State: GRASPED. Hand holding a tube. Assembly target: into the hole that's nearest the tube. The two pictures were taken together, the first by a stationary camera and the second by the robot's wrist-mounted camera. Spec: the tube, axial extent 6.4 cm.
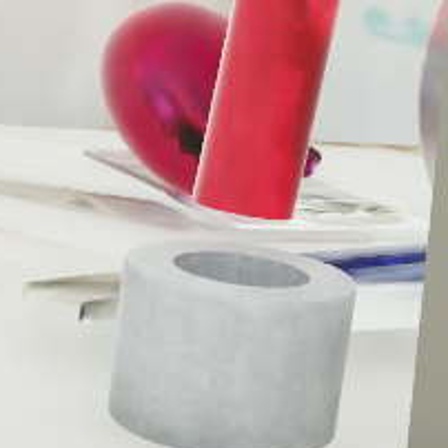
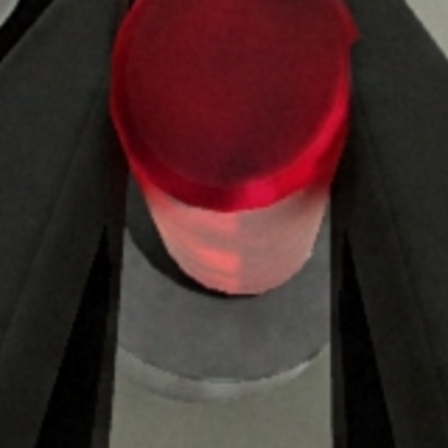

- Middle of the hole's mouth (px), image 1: [242, 269]
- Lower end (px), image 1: [241, 212]
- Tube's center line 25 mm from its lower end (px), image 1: [290, 27]
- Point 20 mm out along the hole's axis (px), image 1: [261, 119]
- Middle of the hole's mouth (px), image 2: [222, 195]
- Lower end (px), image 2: [238, 216]
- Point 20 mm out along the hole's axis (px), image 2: [243, 147]
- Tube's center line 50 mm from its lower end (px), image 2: [199, 112]
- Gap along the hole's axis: 6.9 mm
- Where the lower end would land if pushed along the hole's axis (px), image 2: [231, 230]
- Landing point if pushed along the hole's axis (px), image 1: [234, 263]
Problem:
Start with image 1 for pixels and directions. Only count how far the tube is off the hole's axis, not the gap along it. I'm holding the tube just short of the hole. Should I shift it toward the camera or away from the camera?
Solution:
I should shift it toward the camera.
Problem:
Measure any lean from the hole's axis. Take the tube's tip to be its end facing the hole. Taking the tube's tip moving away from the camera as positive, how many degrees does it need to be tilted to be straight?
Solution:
4.0°
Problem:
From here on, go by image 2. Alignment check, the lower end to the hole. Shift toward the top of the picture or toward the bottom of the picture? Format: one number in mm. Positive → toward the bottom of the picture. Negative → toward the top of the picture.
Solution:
-3.0
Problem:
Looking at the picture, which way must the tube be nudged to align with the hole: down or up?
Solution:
Up
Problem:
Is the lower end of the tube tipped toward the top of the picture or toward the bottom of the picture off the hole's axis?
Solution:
Up
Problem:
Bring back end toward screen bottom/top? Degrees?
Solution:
Toward screen top, 3.1°
